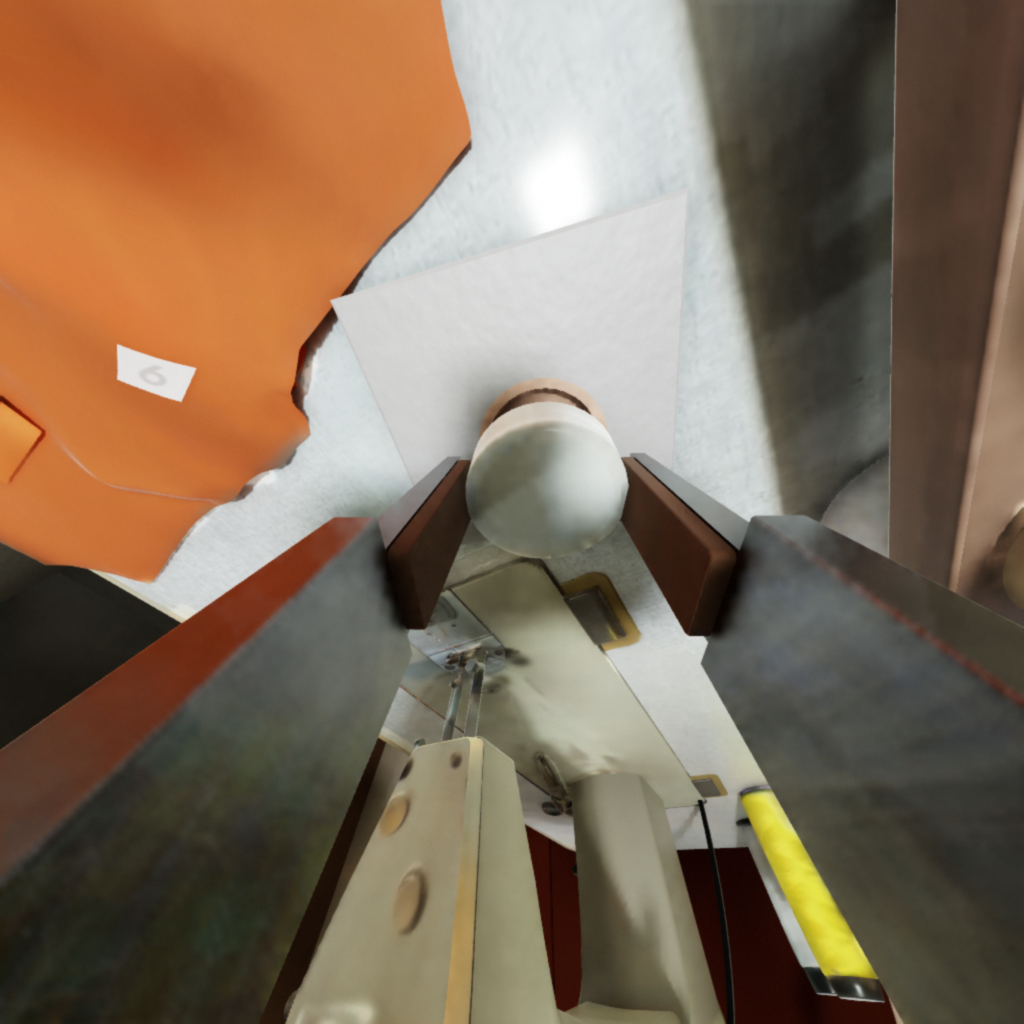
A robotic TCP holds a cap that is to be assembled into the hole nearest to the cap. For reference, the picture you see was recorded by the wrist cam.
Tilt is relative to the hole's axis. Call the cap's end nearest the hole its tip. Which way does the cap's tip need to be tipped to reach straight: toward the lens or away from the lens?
Away from the lens, by 6°.
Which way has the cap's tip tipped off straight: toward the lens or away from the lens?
Toward the lens, by 6°.
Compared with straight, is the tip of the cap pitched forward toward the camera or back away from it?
The tip is pitched forward toward the camera.
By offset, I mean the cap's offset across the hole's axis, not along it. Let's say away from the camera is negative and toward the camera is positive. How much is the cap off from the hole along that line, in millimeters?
+4 mm
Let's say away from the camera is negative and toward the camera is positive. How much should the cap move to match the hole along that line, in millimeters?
-4 mm
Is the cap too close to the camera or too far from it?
Too close
